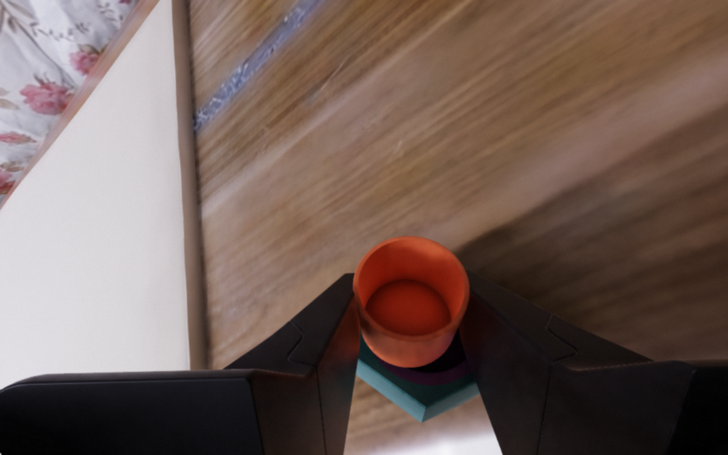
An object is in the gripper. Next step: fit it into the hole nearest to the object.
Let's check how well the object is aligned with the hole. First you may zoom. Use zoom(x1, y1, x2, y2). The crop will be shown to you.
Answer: zoom(290, 185, 560, 455)
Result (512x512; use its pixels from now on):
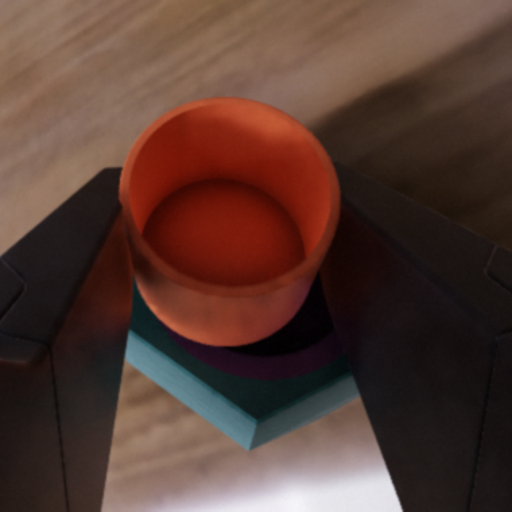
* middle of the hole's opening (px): (257, 254)
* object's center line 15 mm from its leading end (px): (225, 218)
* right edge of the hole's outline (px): (359, 269)
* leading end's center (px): (221, 256)
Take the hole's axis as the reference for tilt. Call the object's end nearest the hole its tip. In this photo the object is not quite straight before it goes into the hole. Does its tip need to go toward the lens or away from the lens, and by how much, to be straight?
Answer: Toward the lens, 1.8°
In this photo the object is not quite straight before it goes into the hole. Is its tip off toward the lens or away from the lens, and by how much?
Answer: Away from the lens, 1.8°
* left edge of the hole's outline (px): (160, 240)
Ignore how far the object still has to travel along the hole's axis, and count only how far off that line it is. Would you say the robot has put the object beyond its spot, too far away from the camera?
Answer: No
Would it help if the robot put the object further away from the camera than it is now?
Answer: Yes
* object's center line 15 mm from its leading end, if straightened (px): (223, 215)
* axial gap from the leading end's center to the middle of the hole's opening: 0.16 cm
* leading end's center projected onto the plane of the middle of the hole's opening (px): (220, 260)
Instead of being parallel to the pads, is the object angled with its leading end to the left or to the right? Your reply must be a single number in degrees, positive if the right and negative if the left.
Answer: 0.5
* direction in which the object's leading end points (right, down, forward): [0.05, 0.56, 0.82]
